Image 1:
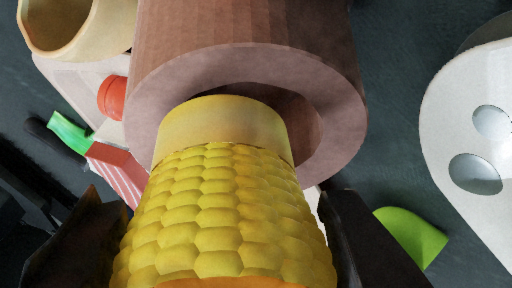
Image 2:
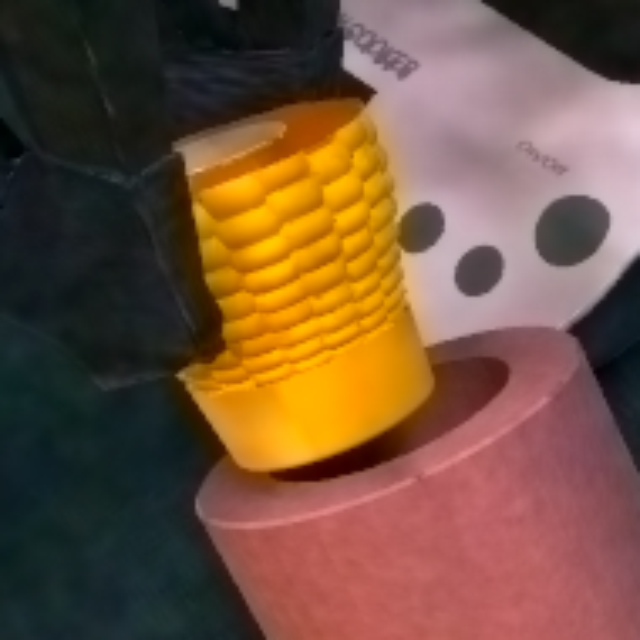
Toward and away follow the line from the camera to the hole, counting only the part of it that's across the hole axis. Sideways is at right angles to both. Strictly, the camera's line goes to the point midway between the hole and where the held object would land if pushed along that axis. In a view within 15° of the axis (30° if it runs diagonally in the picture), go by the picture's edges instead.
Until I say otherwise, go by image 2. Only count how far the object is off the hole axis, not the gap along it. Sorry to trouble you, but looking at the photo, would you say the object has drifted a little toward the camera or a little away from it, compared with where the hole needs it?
toward
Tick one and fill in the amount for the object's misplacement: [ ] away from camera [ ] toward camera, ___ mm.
Toward camera, 2.0 mm
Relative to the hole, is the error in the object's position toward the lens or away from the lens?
Toward the lens
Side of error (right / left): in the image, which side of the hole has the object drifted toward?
Left
